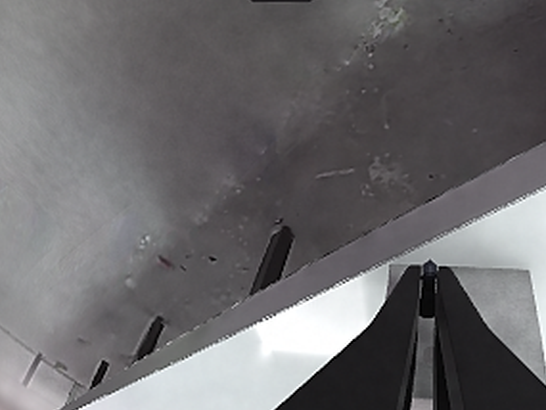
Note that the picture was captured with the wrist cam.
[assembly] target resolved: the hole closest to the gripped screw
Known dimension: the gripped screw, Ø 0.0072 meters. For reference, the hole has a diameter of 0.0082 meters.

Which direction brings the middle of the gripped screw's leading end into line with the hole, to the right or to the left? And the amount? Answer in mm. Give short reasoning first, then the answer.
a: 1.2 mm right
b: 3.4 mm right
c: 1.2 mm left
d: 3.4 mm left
Leading end at (427, 307), hole at (434, 355)
Gap along the axis ≈ 29.1 mm
Pushed straight in, it lands at (423, 362)
Its miss has a component of 10.4 px to the left
Scale that way ≈ 3.03 px/mm
Offset = 10.4 / 3.03 = 3.4 mm
Final answer: b

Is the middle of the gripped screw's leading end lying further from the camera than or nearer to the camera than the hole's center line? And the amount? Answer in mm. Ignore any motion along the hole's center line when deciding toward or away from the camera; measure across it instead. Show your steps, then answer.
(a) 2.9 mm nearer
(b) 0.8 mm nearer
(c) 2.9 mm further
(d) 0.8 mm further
Leading end at (427, 307), hole at (434, 355)
Gap along the axis ≈ 29.1 mm
Pushed straight in, it lands at (423, 362)
Its miss has a component of 7.4 px nearer to the camera
Scale that way ≈ 2.59 px/mm
Offset = 7.4 / 2.59 = 2.9 mm
Final answer: a

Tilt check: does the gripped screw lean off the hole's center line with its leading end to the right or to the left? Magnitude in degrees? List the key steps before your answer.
Leading end at (427, 307)
10 mm back along its center line: (428, 283)
If it were straight, that would be at (428, 283)
The difference has a component of 0.3 px to the right
At about 3.97 px/mm, that's 0.3 / 3.97 = 0.1 mm
Its back end leans asin(0.1 / 10) = 1° that way, so its leading end points to the left
Final answer: left, 1 degree
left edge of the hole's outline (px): (422, 354)
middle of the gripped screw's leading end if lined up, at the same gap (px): (440, 300)
